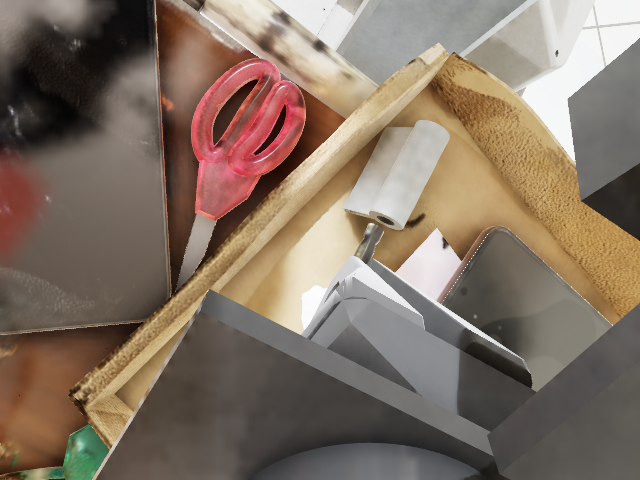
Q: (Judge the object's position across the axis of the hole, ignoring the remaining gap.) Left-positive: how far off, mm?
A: 1.9 mm
